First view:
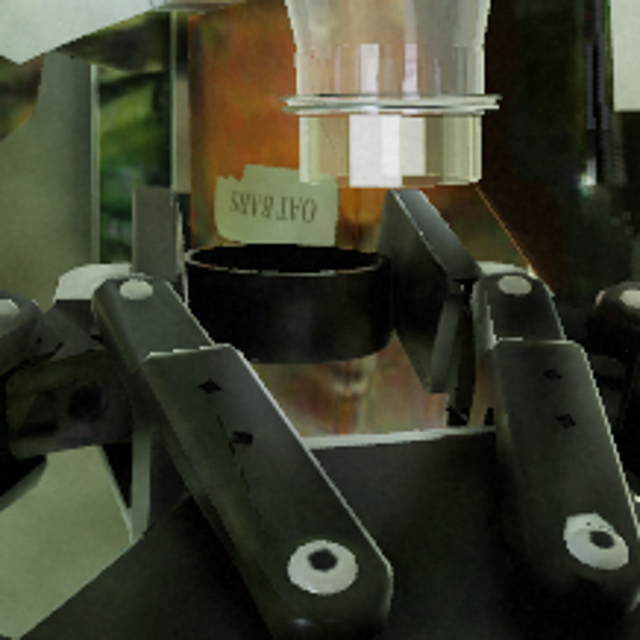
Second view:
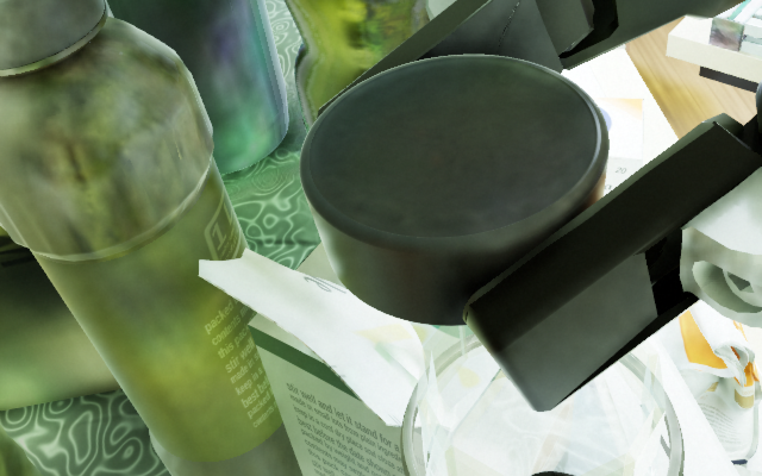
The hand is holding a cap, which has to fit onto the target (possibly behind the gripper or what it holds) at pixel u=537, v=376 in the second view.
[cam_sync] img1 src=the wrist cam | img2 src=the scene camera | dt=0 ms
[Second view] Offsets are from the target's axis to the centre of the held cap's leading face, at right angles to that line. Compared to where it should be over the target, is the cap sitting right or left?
left
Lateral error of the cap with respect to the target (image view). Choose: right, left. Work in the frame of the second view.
Left
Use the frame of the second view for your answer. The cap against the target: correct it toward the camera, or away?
toward the camera
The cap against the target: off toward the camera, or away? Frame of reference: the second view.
away
